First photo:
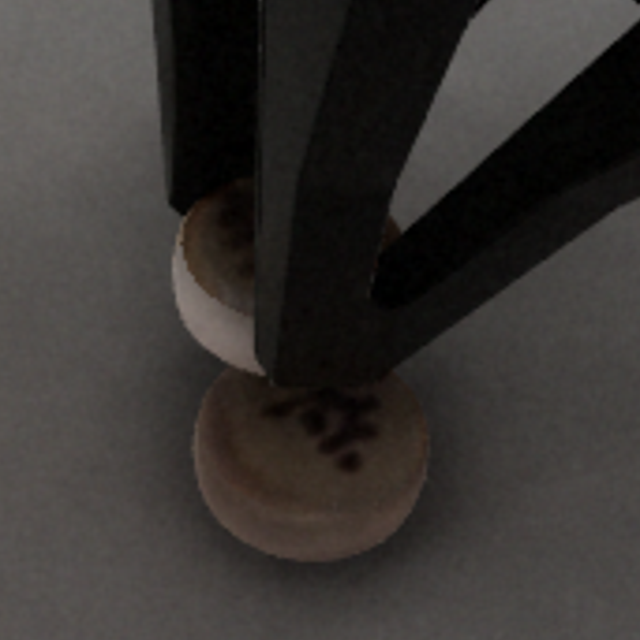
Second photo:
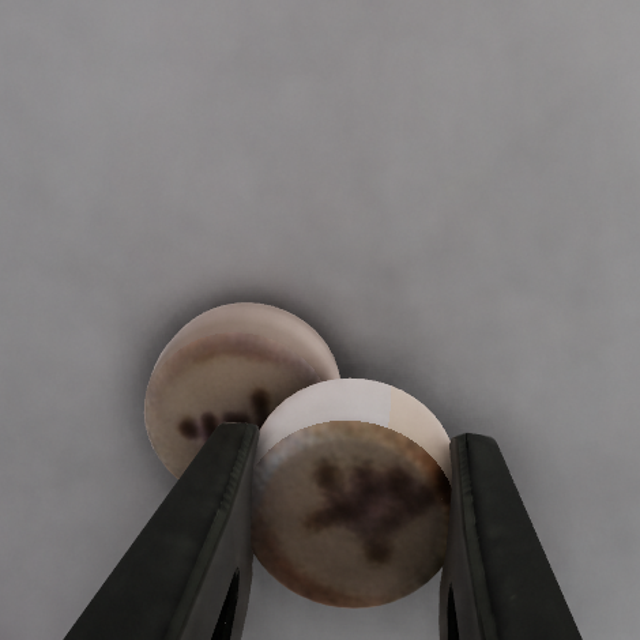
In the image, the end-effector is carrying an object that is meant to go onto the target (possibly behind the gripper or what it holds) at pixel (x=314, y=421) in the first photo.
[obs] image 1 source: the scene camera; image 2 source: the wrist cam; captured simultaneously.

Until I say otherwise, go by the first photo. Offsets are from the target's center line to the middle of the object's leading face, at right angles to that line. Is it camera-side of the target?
No.
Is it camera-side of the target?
No.
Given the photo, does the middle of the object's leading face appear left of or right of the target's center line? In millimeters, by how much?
left, 4.6 mm
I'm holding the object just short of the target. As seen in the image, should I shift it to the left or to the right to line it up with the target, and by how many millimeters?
To the right, 4.6 mm
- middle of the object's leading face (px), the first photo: (287, 300)
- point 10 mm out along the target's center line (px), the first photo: (321, 362)
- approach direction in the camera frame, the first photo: [-0.08, 0.59, 0.81]
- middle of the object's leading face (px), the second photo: (354, 464)
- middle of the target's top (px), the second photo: (238, 422)
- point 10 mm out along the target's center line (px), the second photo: (221, 471)
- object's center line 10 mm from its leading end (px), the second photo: (348, 520)
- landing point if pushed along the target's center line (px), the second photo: (355, 450)
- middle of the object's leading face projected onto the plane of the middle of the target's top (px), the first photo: (285, 317)
